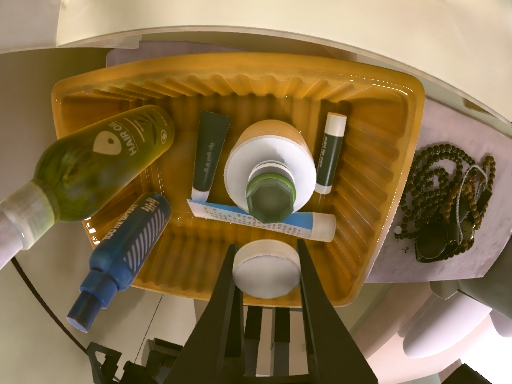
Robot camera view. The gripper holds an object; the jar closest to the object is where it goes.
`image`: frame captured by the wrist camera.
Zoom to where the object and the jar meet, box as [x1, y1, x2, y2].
[180, 160, 340, 320]
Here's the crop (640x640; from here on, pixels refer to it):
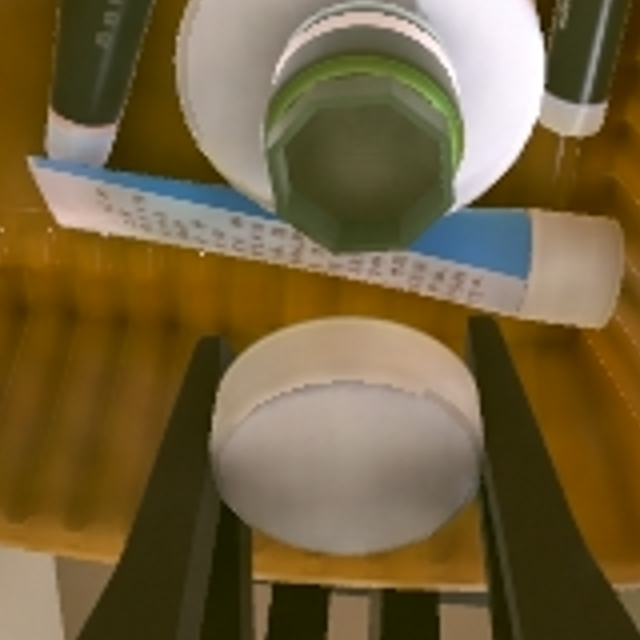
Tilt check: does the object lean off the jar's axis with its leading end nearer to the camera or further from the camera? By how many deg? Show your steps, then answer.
If it were straight, the object would be seen about 46° from end-on
It's seen about 43° from end-on
Its rear end leans 46 - 43 = 3° nearer to the camera, so its leading end points further from the camera
=> 3 deg further
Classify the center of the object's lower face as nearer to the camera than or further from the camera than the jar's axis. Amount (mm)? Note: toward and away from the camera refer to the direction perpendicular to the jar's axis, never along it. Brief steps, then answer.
Leading end at (348, 417), jar at (361, 179)
Gap along the axis ≈ 28.2 mm
Pushed straight on, it lands at (357, 277)
Its miss has a component of 98.1 px further from the camera
Scale that way ≈ 5.94 px/mm
Offset = 98.1 / 5.94 = 16.5 mm
=> 16.5 mm further
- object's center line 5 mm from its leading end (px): (347, 446)
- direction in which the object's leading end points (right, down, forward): [0.04, -0.43, 0.90]
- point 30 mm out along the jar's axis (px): (352, 322)
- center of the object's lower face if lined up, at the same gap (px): (353, 312)
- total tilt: 3 deg
